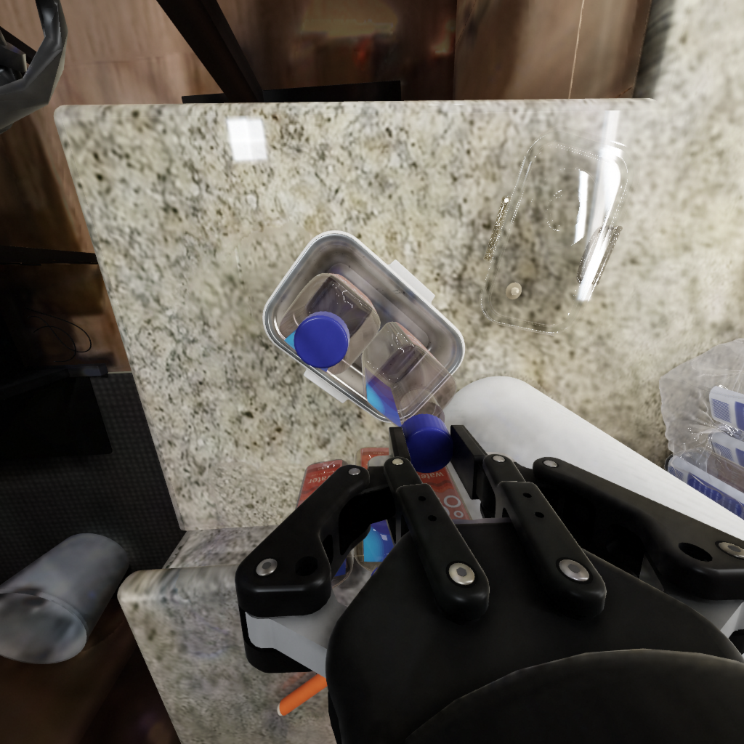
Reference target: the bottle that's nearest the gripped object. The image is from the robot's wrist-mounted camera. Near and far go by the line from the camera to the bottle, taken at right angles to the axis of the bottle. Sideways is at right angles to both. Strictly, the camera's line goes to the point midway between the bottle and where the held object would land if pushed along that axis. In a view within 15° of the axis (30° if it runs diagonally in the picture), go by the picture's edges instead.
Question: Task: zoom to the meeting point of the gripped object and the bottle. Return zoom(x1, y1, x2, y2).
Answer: zoom(370, 370, 470, 470)
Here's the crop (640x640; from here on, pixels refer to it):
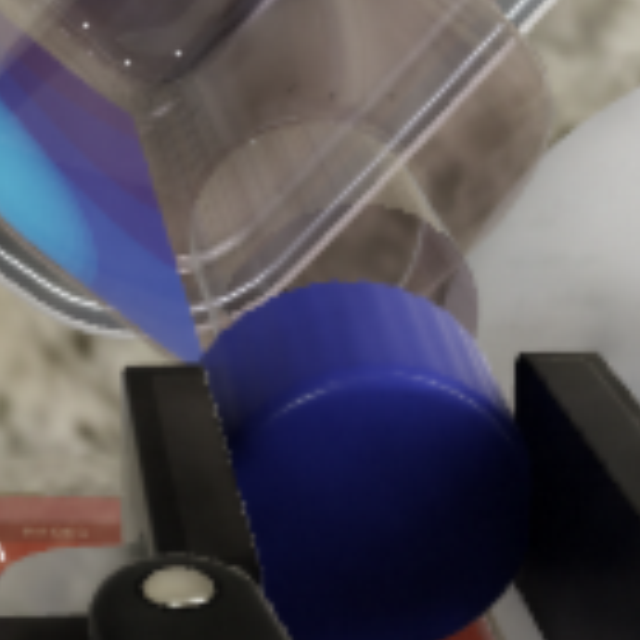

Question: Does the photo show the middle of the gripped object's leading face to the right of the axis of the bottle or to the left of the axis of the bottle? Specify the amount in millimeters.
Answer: left, 4.8 mm

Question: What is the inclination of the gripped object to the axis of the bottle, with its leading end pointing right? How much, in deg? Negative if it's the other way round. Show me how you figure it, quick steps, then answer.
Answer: Leading end at (338, 425)
10 mm back along its center line: (358, 482)
If it were straight, that would be at (361, 483)
The difference has a component of 3.0 px left
At about 10.99 px/mm, that's 3.0 / 10.99 = 0.3 mm
Its back end leans asin(0.3 / 10) = 2° that way, so its leading end points right
So: 2

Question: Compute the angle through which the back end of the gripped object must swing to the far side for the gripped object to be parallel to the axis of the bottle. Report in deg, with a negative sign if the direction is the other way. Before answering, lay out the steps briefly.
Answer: If it were straight, the gripped object would be seen about 33° from end-on
It's seen about 32° from end-on
Its back end leans 33 - 32 = 1° to the near side, so its leading end points to the far side
So: 1

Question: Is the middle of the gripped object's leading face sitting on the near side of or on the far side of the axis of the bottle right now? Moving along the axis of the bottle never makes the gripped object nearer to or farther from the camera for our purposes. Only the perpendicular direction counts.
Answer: far side

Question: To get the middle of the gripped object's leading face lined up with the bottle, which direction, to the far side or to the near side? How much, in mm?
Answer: near side, 7.0 mm
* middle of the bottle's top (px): (348, 324)
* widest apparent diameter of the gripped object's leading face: 322 px
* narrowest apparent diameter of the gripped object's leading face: 279 px
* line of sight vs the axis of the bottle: 31°
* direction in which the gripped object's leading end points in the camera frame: [-0.02, -0.31, 0.95]
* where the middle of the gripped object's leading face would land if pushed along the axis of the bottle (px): (328, 400)
